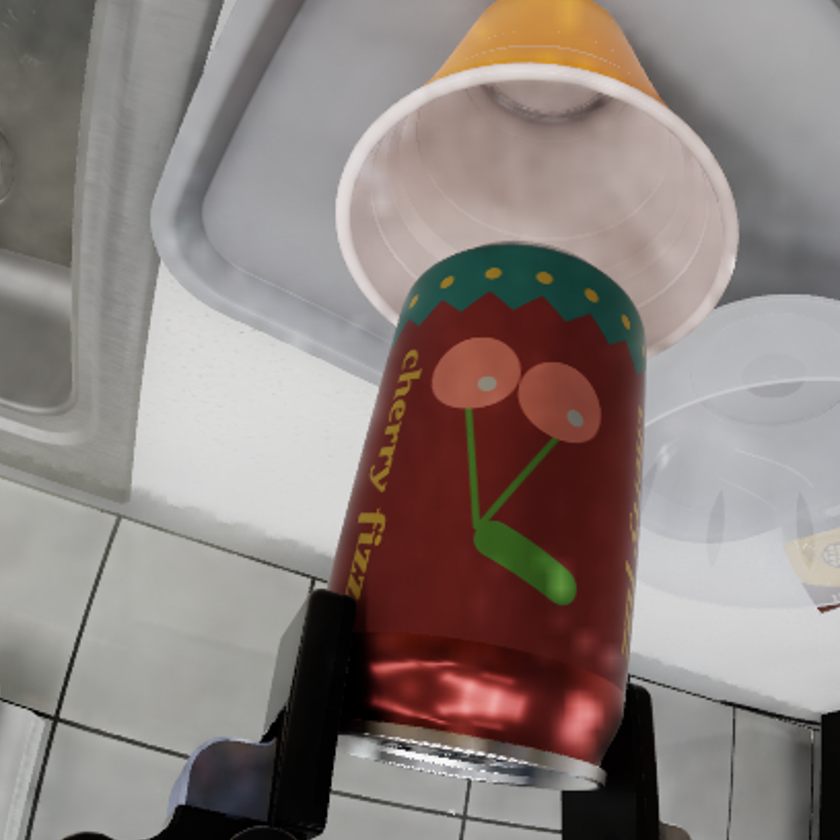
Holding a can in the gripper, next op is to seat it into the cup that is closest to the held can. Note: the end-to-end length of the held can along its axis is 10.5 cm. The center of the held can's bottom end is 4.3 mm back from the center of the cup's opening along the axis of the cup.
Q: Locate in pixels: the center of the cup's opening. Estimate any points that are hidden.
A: (535, 249)

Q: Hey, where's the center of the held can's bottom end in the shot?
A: (526, 311)

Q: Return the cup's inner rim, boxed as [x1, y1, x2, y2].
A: [348, 82, 722, 370]

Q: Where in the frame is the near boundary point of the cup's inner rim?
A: (548, 81)

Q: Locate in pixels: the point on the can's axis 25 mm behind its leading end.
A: (514, 393)

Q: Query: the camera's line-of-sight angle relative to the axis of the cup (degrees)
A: 38

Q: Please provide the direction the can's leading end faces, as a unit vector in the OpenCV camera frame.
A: [0.18, -0.92, 0.34]

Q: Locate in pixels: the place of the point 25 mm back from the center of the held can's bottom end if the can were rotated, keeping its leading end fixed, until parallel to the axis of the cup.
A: (518, 389)

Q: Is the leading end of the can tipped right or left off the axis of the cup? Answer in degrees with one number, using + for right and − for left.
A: 2

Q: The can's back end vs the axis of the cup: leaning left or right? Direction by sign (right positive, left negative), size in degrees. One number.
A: -2

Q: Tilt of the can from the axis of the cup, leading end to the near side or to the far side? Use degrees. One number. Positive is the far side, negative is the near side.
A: -3

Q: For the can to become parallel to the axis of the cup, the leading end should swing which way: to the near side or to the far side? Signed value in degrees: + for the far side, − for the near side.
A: 3

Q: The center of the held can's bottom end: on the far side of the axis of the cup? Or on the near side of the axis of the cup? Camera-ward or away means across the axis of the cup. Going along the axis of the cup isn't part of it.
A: far side

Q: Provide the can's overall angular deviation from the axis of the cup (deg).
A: 4
